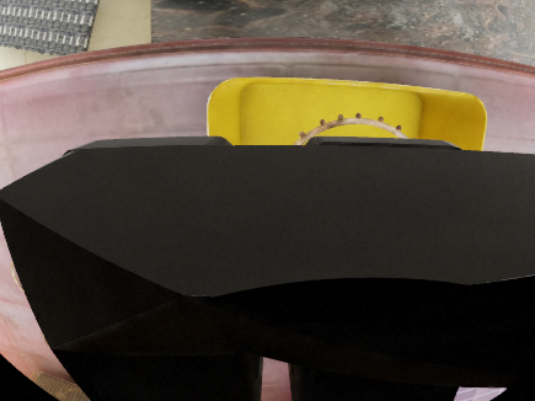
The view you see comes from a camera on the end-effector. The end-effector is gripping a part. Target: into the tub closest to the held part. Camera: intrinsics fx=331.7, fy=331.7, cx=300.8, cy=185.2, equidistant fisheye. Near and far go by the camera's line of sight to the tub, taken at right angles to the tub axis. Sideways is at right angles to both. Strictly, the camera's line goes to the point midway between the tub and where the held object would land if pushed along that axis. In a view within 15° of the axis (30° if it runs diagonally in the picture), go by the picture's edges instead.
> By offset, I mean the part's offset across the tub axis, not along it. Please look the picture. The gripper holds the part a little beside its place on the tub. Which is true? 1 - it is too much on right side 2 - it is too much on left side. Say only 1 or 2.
2
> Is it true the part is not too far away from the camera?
Yes
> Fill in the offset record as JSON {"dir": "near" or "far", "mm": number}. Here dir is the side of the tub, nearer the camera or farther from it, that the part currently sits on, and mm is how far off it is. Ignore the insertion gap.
{"dir": "near", "mm": 8.7}
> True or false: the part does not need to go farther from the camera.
False
